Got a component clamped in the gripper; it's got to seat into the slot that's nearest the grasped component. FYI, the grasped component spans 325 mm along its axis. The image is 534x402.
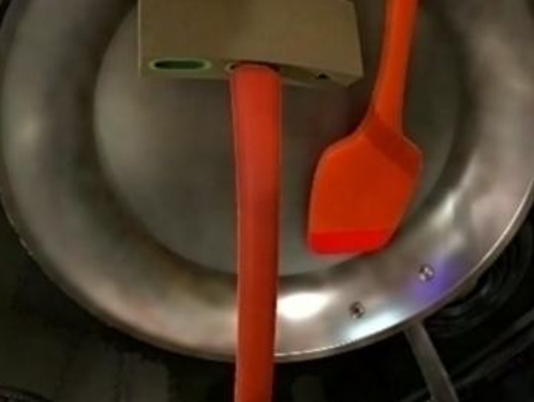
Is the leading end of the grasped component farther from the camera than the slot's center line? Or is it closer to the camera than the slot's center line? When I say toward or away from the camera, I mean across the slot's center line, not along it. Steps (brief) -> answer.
Leading end at (255, 67), slot at (254, 68)
Gap along the axis ≈ 2.3 mm
Pushed straight in, it lands at (254, 62)
Its miss has a component of 6.4 px closer to the camera
Scale that way ≈ 0.86 px/mm
Offset = 6.4 / 0.86 = 7.4 mm
So: Closer

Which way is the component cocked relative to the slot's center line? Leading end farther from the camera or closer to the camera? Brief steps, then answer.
If it were straight, the component would be seen about 68° from end-on
It's seen about 62° from end-on
Its back end leans 68 - 62 = 6° closer to the camera, so its leading end points farther from the camera
So: Farther

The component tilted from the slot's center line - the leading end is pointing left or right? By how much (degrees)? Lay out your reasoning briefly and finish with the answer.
Leading end at (255, 67)
50 mm back along its center line: (258, 183)
If it were straight, that would be at (260, 185)
The difference has a component of 2.0 px left
At about 2.58 px/mm, that's 2.0 / 2.58 = 0.8 mm
Its back end leans asin(0.8 / 50) = 1° that way, so its leading end points right
So: Right, 1°

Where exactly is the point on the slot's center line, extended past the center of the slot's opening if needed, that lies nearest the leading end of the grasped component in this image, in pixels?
(255, 73)
